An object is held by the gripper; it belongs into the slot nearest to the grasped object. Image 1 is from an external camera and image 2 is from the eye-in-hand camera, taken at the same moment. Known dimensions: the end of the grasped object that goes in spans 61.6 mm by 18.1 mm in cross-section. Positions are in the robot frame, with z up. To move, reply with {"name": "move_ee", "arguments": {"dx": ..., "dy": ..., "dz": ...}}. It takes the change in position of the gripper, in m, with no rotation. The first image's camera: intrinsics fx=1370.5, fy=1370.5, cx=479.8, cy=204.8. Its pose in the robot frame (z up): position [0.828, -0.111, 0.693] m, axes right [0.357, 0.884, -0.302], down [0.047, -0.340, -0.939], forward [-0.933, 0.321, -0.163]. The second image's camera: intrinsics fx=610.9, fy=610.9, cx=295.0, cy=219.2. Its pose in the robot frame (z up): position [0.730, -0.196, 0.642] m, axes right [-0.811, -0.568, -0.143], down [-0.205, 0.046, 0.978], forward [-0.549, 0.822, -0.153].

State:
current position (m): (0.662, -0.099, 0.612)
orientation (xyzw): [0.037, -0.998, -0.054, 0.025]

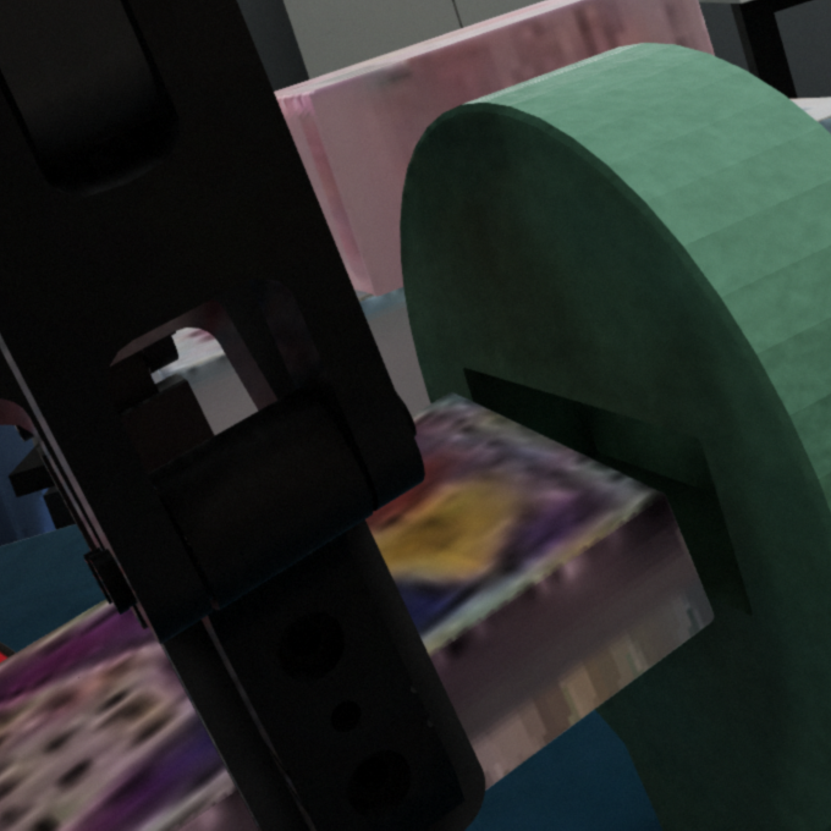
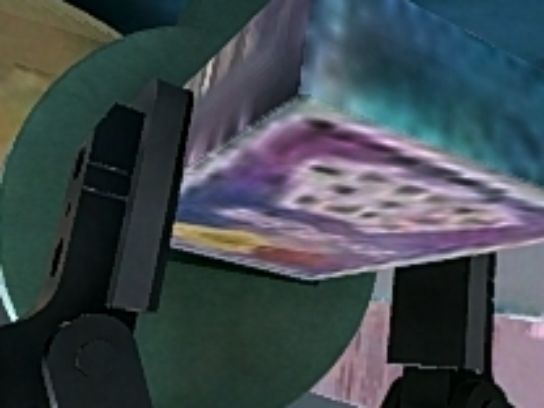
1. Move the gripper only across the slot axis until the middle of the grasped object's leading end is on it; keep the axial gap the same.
{"name": "move_ee", "arguments": {"dx": -0.003, "dy": 0.000, "dz": -0.001}}
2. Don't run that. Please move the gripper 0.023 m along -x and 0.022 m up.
{"name": "move_ee", "arguments": {"dx": -0.023, "dy": 0.000, "dz": 0.022}}
